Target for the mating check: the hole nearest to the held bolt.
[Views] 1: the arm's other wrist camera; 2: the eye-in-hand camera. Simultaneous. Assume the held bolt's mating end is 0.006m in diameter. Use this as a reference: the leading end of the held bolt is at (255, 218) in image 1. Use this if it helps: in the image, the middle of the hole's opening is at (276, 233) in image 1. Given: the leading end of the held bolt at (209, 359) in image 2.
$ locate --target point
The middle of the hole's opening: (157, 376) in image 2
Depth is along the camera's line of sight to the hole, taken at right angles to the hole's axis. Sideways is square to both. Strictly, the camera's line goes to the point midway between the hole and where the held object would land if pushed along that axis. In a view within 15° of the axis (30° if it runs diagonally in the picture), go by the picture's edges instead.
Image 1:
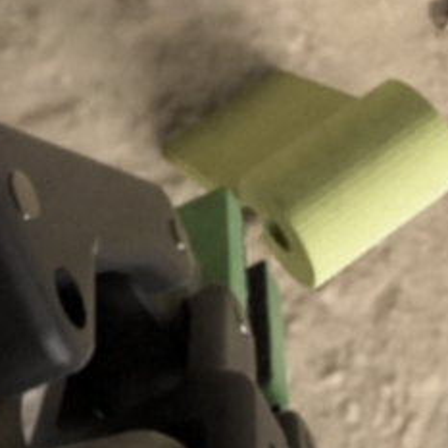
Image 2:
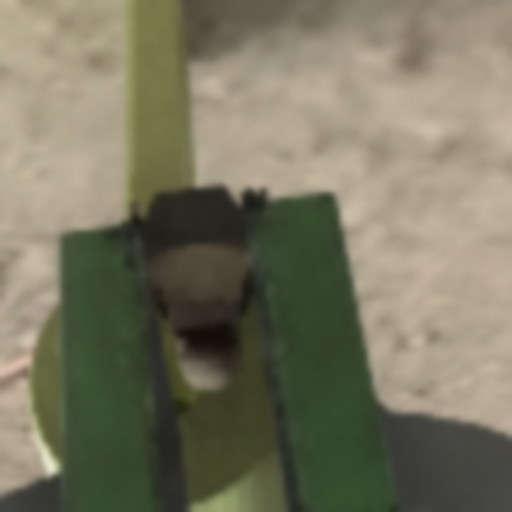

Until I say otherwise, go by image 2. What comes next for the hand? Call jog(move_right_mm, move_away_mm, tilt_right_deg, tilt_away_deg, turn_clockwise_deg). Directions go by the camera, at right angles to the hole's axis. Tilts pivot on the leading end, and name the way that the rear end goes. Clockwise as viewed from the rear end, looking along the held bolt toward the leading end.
jog(-5.0, 0.3, 0, 3, 0)
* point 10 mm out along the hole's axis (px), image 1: (233, 263)
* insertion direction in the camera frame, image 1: [0.81, -0.48, 0.35]
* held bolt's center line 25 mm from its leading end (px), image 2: (196, 242)
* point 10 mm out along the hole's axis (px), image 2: (148, 327)
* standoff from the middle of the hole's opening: 2 mm
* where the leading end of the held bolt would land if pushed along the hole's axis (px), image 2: (211, 371)
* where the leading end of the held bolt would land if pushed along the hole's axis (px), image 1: (265, 211)
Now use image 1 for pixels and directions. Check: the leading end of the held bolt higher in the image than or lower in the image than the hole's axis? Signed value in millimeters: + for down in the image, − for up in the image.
-4
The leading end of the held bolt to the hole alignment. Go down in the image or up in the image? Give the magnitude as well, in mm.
down, 4 mm
